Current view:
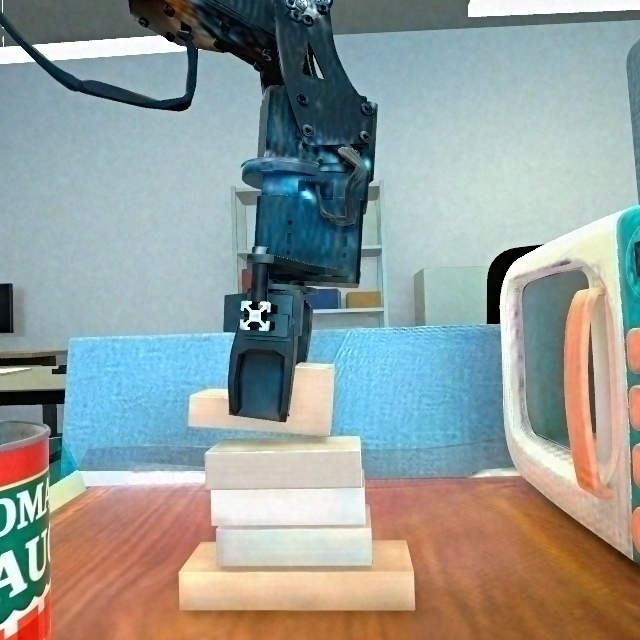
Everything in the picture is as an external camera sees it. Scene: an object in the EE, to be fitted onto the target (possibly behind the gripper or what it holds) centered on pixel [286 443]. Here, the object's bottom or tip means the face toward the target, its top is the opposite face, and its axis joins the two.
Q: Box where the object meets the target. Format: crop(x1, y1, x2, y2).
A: crop(170, 210, 510, 550)
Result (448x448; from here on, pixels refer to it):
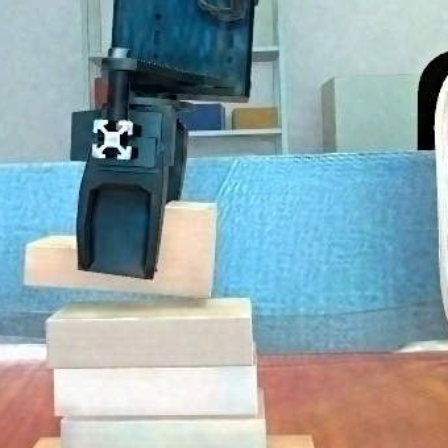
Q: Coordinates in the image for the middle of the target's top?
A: (153, 307)
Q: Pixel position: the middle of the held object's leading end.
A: (123, 284)
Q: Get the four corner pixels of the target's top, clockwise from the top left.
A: (43, 320), (68, 299), (251, 296), (252, 316)
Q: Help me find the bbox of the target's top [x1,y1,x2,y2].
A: [43, 296, 252, 320]
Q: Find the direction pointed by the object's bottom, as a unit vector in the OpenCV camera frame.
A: [-0.06, 1.00, -0.02]
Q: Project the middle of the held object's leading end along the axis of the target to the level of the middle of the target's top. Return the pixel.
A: (123, 298)
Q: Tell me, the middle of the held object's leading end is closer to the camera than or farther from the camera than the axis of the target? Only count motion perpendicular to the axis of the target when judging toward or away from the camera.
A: farther
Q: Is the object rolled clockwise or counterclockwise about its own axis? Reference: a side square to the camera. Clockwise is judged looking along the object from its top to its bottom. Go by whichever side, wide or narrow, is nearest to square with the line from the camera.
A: clockwise
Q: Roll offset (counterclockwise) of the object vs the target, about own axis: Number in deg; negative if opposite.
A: +0.5
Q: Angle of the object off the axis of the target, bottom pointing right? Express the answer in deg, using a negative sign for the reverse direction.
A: -5.0
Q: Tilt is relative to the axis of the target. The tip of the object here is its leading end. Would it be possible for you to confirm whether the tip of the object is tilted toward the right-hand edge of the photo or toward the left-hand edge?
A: It is tilted toward the left-hand edge.
